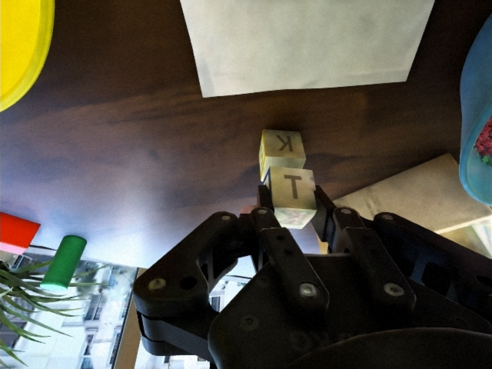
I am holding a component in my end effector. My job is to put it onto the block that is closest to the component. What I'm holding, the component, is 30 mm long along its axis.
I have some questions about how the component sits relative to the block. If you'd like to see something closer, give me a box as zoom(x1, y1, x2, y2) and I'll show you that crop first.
zoom(230, 120, 350, 240)
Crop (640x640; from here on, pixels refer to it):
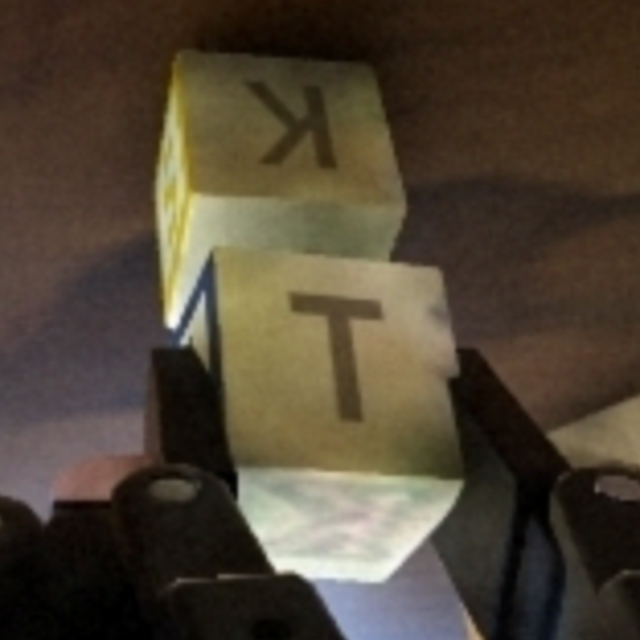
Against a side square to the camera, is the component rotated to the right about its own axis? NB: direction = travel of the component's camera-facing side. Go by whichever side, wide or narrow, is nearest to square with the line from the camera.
Yes
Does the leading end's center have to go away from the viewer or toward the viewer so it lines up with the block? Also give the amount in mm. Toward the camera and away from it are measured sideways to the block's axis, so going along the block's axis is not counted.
2.4 mm away
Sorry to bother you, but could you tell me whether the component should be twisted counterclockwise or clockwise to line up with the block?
Counterclockwise
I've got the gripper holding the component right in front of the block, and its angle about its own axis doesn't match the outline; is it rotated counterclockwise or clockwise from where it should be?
It's rotated 6° clockwise from where it should be.
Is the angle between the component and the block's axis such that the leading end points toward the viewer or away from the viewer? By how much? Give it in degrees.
5 degrees toward
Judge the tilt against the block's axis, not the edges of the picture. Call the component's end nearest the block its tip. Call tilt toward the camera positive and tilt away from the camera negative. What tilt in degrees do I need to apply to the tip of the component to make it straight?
-5°
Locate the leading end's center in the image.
(291, 319)
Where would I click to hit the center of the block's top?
(280, 273)
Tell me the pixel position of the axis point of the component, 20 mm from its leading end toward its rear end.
(306, 452)
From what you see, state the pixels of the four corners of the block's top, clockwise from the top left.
(190, 193), (412, 204), (359, 343), (163, 335)
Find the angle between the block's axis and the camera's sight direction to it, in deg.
49
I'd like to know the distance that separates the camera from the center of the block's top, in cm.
18.8 cm
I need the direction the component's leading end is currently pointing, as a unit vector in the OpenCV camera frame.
[-0.01, -0.84, 0.54]
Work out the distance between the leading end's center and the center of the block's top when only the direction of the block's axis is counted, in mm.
10.4
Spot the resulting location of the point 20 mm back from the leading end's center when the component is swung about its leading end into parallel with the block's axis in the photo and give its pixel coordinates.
(308, 444)
